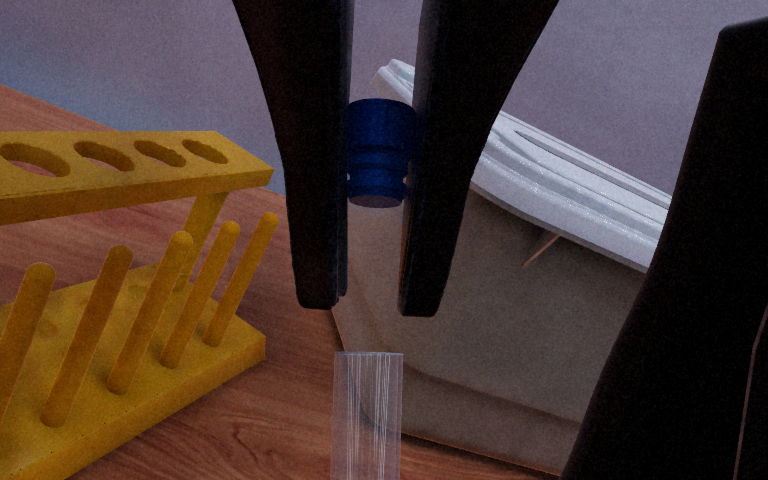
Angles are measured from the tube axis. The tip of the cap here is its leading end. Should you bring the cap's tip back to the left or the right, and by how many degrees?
The right, 2°

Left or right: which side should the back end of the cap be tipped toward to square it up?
Left
